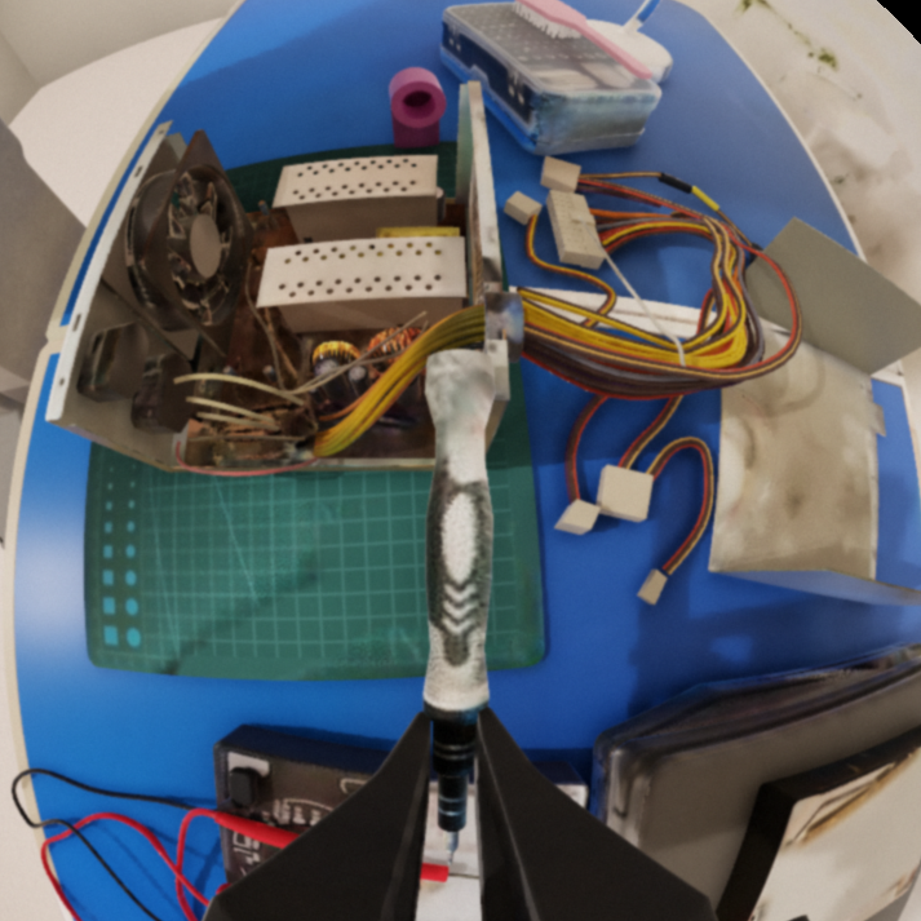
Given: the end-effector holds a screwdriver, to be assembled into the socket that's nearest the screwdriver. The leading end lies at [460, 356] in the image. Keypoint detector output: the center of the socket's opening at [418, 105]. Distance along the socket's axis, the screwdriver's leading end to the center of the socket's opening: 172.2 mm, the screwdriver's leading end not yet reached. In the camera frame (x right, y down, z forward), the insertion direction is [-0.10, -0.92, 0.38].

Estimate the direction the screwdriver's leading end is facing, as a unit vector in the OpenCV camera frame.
[0.01, -1.00, -0.02]
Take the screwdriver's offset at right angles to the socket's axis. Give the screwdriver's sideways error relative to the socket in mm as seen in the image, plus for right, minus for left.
-3.8 mm
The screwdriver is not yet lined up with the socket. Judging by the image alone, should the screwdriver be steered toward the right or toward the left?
Toward the right
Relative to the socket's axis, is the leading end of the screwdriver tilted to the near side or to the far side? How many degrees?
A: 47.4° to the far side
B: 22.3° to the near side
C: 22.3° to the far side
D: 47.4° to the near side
B
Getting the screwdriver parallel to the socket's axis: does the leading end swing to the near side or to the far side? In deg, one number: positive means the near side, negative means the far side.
-22.3
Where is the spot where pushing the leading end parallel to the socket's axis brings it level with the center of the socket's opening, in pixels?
[410, 102]
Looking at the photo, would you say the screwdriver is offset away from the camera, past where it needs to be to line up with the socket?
No
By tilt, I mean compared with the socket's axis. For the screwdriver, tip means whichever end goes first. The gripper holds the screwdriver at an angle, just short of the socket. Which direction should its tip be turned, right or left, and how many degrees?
Left, 9.8 degrees
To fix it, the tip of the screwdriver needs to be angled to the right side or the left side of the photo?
It needs to be angled to the left side.
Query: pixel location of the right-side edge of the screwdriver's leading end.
[493, 356]
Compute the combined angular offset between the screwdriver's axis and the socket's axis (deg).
24.3
